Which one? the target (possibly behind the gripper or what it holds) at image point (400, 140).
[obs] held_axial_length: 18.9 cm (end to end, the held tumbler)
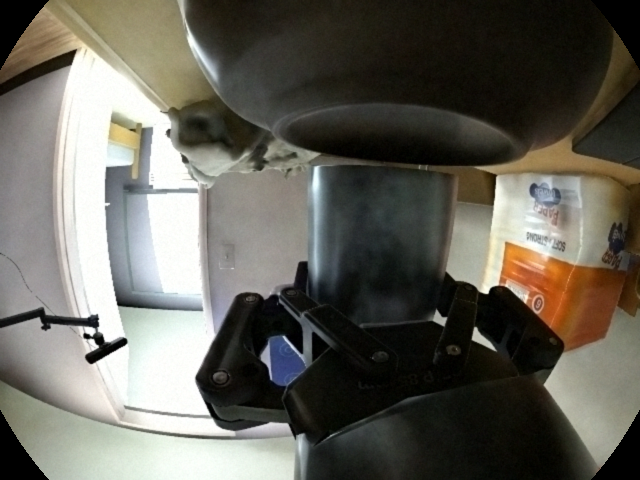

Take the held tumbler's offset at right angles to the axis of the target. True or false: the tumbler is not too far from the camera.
False
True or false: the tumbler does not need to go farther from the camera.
True
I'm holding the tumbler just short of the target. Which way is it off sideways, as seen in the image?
Left.
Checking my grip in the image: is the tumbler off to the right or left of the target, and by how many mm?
Left, 7.2 mm
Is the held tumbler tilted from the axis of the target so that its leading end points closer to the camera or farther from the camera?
Closer
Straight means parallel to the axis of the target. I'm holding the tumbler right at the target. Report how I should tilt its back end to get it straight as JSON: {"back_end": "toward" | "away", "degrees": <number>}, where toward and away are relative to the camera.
{"back_end": "toward", "degrees": 5}
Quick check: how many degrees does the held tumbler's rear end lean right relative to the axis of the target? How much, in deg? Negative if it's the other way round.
1
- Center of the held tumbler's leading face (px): (383, 169)
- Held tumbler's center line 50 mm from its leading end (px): (377, 258)
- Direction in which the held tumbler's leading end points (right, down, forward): [0.02, -0.97, -0.26]
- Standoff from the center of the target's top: 9.5 mm
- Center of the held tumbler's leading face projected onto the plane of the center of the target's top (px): (384, 152)
